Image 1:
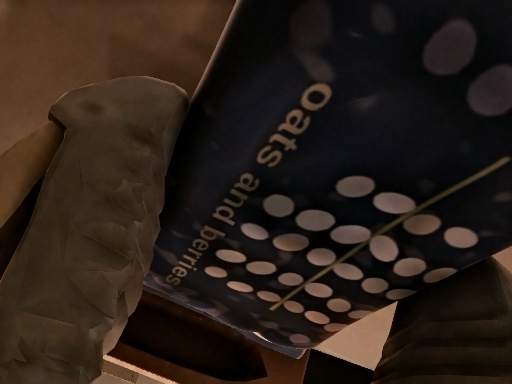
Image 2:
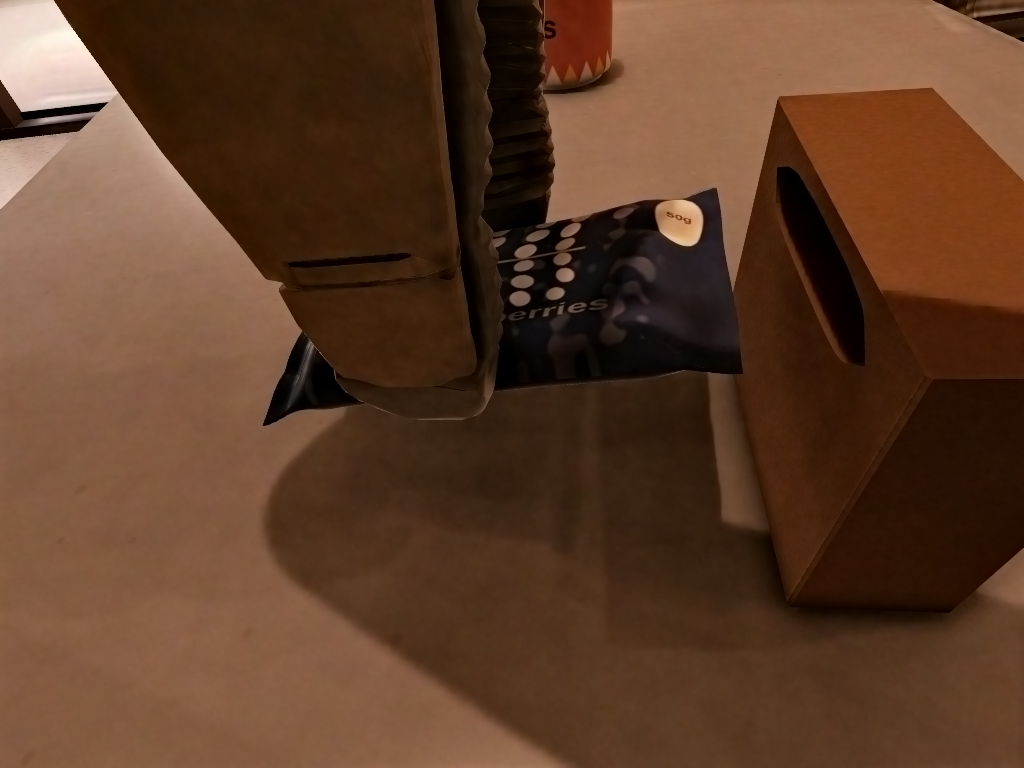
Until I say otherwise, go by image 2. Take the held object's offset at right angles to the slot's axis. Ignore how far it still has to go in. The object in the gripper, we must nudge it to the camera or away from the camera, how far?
To the camera, 6.8 mm.
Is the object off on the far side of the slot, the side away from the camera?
Yes
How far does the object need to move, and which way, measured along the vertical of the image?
2.4 mm toward the top
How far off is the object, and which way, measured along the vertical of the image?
2.4 mm toward the bottom
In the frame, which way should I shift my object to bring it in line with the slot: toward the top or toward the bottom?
top
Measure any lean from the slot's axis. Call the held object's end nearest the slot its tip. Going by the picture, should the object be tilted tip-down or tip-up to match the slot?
tip-down
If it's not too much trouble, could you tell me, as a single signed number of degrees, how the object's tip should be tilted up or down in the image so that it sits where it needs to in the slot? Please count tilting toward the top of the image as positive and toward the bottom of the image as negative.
-7°
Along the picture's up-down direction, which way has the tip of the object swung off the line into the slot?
Upward
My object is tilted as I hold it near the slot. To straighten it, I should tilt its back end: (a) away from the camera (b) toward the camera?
b
